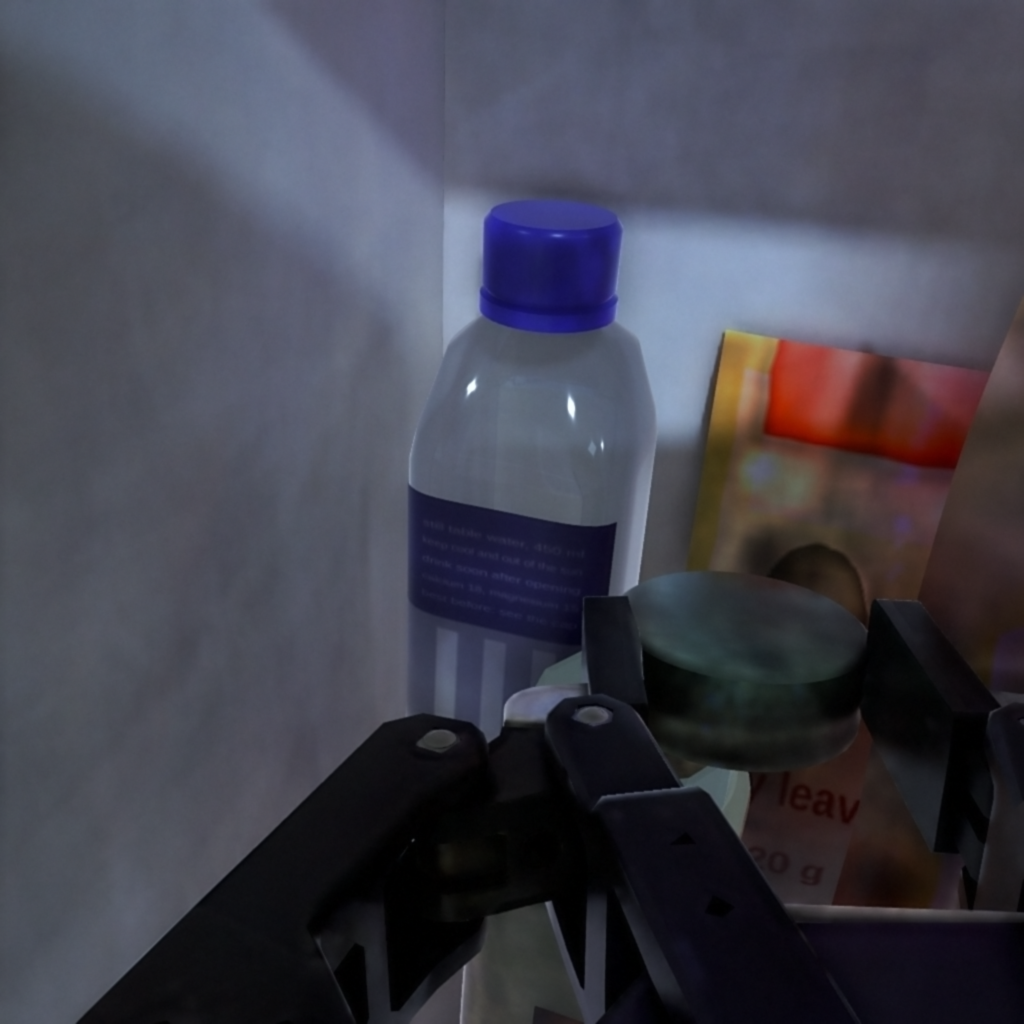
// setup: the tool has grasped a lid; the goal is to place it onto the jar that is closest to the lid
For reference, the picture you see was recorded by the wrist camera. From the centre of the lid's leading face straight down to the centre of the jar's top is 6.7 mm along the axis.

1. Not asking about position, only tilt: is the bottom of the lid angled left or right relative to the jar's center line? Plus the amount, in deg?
right, 2°
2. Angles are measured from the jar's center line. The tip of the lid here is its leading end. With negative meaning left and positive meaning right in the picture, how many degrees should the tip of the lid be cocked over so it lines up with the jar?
-2°
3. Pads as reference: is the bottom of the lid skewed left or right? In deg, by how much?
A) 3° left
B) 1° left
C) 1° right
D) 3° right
A
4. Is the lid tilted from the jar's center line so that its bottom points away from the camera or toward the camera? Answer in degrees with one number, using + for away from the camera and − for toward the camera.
-11
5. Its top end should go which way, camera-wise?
Toward the camera.
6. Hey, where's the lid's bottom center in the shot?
[727, 700]
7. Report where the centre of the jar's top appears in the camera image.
[633, 711]
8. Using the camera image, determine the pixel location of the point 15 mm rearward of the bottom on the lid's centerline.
[737, 623]
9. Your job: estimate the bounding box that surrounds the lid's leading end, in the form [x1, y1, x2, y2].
[602, 644, 858, 772]
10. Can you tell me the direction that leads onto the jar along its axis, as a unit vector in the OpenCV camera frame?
[-0.04, 0.87, 0.49]
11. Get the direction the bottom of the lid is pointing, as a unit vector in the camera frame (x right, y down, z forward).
[-0.05, 0.95, 0.32]
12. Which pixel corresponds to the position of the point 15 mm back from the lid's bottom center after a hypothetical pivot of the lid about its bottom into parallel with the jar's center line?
[740, 631]
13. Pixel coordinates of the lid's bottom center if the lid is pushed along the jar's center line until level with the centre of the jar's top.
[722, 730]
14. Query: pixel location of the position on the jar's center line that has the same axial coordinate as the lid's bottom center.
[637, 682]
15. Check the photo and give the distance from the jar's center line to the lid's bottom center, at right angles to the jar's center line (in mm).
16 mm
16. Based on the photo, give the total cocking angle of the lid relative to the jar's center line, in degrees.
11°
